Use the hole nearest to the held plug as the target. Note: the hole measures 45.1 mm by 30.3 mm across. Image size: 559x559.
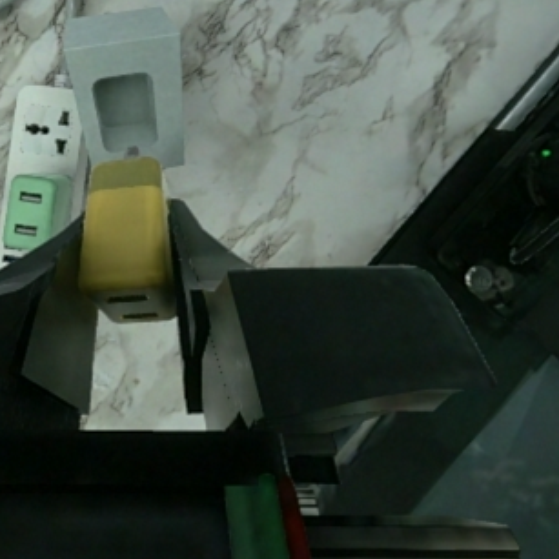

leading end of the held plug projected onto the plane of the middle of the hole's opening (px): [126, 115]
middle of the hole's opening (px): [126, 115]

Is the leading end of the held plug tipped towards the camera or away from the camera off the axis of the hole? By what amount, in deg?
12° towards
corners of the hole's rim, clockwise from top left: [89, 79], [152, 70], [158, 145], [104, 154]

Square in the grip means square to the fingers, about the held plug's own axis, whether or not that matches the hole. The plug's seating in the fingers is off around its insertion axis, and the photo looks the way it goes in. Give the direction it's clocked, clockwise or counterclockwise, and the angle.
counterclockwise, 6°

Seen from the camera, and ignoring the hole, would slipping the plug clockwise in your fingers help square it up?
Yes
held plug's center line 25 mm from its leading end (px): [134, 206]
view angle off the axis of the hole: 31°

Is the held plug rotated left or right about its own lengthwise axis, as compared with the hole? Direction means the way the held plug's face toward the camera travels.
left

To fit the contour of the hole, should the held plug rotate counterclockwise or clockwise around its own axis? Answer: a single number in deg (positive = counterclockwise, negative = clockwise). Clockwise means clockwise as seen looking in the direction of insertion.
-7

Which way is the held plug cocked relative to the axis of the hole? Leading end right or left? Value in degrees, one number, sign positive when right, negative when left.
10

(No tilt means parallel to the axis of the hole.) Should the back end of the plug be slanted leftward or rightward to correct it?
It should be slanted rightward.
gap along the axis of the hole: 35.7 mm

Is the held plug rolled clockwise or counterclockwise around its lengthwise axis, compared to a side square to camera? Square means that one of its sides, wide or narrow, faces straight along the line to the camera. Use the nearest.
counterclockwise
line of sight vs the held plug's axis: 51°
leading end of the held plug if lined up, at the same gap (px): [135, 156]
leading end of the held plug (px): [135, 156]
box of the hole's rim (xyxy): [89, 70, 158, 154]
